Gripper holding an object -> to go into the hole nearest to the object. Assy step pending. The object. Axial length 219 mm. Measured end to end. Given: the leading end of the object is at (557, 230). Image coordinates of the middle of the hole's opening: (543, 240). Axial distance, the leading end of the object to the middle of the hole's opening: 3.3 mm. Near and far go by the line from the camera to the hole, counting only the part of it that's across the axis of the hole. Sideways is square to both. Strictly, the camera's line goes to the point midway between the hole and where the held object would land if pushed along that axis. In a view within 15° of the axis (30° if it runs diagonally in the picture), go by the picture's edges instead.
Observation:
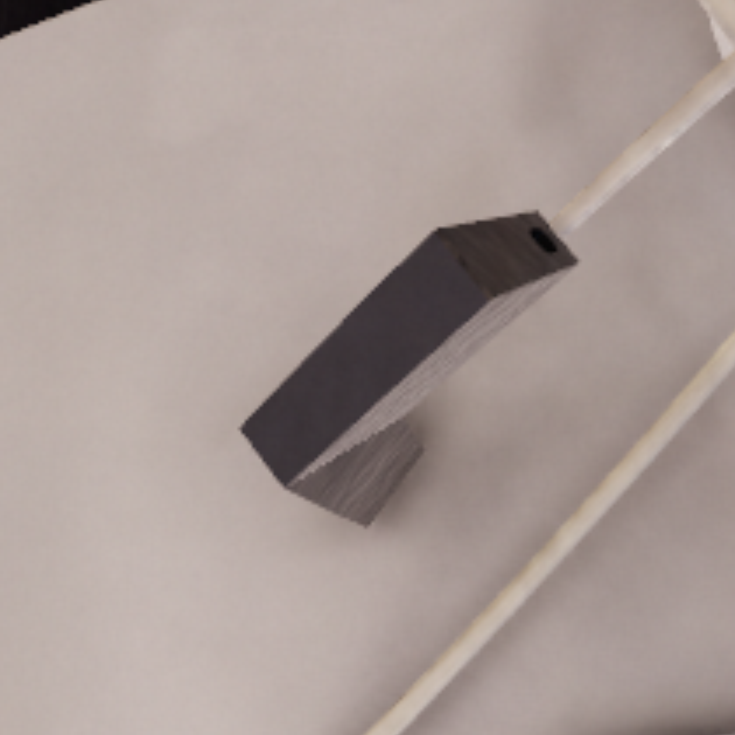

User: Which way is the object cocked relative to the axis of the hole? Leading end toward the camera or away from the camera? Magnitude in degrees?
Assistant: away, 4°
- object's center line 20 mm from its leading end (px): (643, 150)
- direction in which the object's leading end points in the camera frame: [-0.69, 0.59, 0.42]
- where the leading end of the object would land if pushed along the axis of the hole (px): (543, 242)
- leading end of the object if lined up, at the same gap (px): (557, 228)
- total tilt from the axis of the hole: 4°
